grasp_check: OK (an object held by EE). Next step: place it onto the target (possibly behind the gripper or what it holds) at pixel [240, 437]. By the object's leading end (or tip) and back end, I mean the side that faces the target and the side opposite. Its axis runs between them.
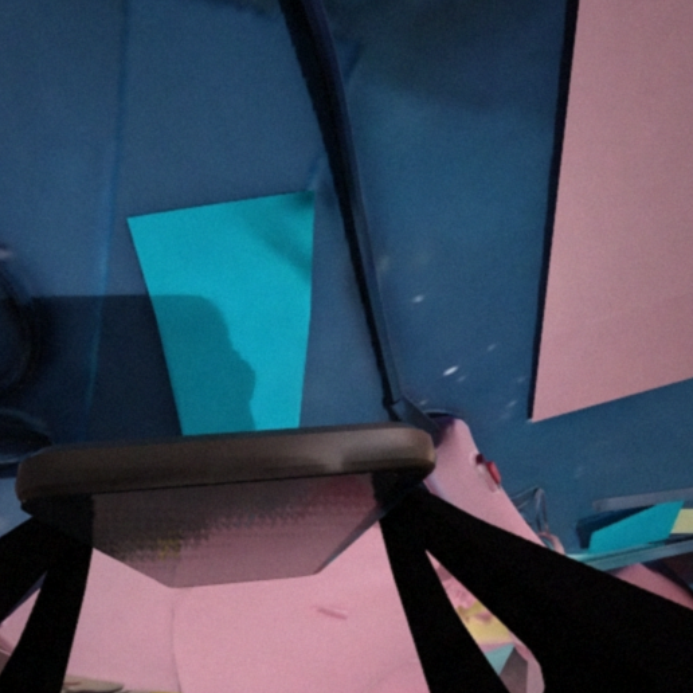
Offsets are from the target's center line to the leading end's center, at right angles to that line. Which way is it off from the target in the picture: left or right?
Left
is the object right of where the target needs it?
no
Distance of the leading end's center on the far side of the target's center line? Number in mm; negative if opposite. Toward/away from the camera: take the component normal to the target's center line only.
-8.9
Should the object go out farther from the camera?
Yes
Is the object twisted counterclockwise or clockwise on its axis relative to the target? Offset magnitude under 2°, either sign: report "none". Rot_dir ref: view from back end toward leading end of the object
none
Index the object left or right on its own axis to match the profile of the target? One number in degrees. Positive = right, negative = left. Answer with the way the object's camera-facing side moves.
-1
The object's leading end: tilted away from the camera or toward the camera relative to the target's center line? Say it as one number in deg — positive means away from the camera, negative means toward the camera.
-17
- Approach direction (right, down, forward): [-0.08, -0.69, 0.72]
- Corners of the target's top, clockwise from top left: (124, 205), (319, 195), (293, 542), (204, 549)
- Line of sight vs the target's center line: 50°
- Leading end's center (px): (239, 530)
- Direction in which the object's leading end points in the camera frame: [-0.09, -0.87, 0.48]
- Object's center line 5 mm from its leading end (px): (240, 545)
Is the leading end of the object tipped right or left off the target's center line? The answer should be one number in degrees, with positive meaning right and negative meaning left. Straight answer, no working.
-1
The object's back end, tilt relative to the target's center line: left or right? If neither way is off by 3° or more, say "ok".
ok
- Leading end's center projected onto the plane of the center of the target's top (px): (234, 424)
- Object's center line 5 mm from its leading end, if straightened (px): (240, 543)
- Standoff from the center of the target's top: 49.9 mm
